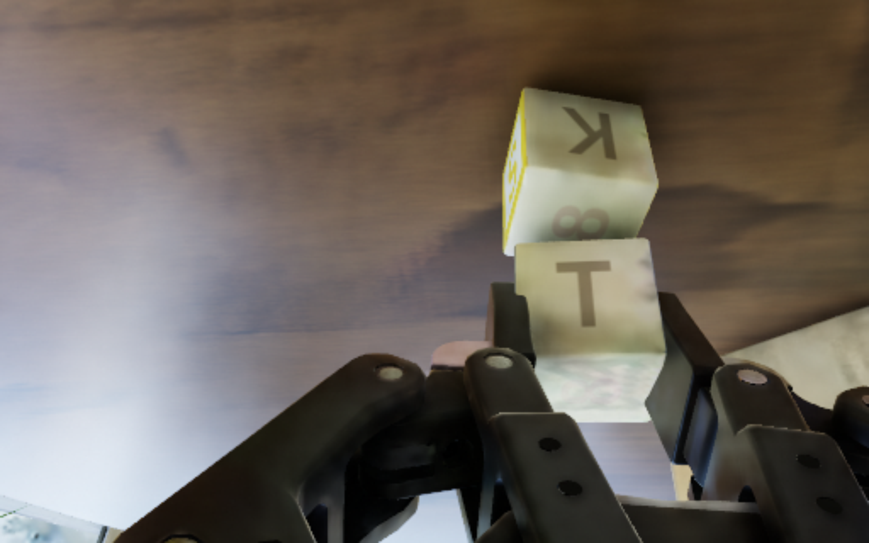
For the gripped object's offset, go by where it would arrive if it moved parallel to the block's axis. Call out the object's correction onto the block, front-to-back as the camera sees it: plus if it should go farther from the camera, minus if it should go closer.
-16.2 mm
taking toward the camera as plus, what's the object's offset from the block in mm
-16.2 mm
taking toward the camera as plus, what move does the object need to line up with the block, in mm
+16.2 mm
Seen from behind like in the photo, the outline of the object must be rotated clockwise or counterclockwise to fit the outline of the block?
clockwise
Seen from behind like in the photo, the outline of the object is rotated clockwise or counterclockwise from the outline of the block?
counterclockwise
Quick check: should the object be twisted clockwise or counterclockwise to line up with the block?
clockwise
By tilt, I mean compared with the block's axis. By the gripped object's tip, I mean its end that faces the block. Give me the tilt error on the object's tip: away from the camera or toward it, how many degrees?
Toward the camera, 3.9°
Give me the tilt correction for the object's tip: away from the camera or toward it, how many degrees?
Away from the camera, 3.9°
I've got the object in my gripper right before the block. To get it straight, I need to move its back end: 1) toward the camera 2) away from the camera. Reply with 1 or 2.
1
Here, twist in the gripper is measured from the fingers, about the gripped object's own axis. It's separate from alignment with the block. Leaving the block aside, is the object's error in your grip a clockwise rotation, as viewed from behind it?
No
